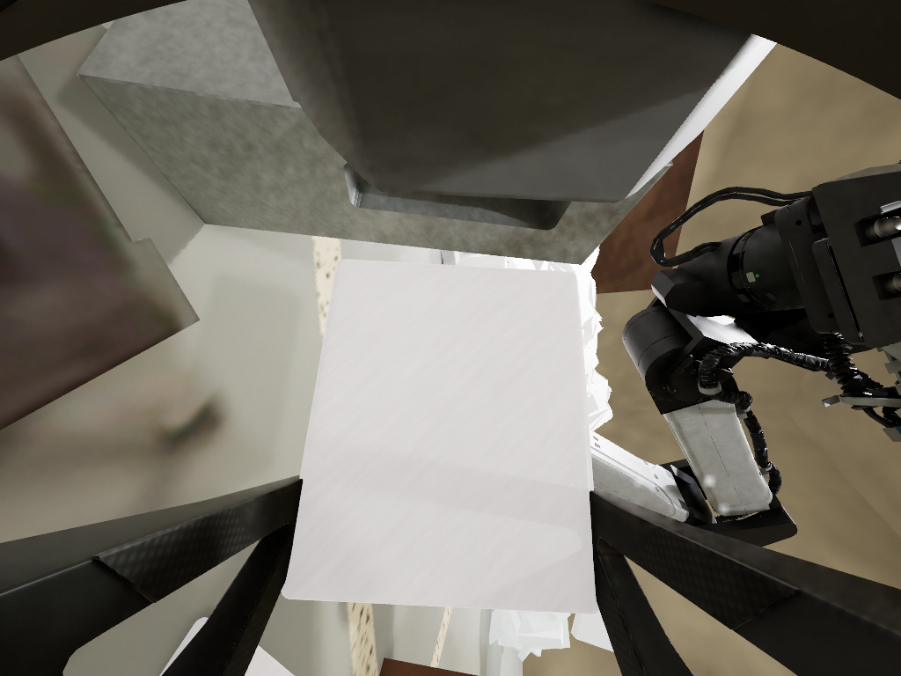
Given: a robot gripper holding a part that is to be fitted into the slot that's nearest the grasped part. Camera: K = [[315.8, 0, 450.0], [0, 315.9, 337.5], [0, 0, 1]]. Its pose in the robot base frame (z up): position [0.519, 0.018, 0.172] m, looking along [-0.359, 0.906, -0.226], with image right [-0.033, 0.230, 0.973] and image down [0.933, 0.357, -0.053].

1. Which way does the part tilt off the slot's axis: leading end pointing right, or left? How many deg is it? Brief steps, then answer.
Leading end at (457,274)
50 mm back along its center line: (450,413)
If it were straight, that would be at (453,412)
The difference has a component of 2.8 px left
At about 3.15 px/mm, that's 2.8 / 3.15 = 0.9 mm
Its back end leans asin(0.9 / 50) = 1° that way, so its leading end points right
=> Right, 1°
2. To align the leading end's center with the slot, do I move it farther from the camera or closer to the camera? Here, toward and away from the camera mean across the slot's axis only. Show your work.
Leading end at (457,274), slot at (459,200)
Gap along the axis ≈ 33.2 mm
Pushed straight in, it lands at (459,204)
Its miss has a component of 4.1 px farther from the camera
Scale that way ≈ 1.89 px/mm
Offset = 4.1 / 1.89 = 2.2 mm
=> Closer
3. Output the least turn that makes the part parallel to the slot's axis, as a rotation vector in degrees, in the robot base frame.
[0, -2, -4]
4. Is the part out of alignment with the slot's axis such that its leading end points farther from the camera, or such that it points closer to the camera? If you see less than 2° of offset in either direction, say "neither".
Closer
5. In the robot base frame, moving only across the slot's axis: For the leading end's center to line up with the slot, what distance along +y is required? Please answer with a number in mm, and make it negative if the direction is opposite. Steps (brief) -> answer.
Move right ≈ 0.2 mm, along [0.00, 0.23, 0.97]
Move farther from the camera ≈ -2.2 mm, along [0.00, 0.97, -0.23]
y: 0.2 × 0.23 + -2.2 × 0.97 = -2.1 mm
=> -2.1
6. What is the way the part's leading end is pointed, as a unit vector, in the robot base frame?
[-1.00, -0.07, 0.03]
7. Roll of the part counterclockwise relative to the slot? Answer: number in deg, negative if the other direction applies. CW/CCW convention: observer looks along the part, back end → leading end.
6
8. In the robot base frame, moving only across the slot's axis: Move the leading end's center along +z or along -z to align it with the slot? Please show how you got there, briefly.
Move right ≈ 0.2 mm, along [0.00, 0.23, 0.97]
Move farther from the camera ≈ -2.2 mm, along [0.00, 0.97, -0.23]
z: 0.2 × 0.97 + -2.2 × -0.23 = 0.7 mm
=> +z
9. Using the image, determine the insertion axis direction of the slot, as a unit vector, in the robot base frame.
[-1.00, 0.00, 0.00]
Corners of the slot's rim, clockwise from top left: (341,161), (577,193), (552,231), (351,206)
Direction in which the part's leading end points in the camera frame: [0.05, -0.96, 0.29]
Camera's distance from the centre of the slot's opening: 13.8 cm
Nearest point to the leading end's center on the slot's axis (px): (457,271)
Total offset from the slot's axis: 2.2 mm
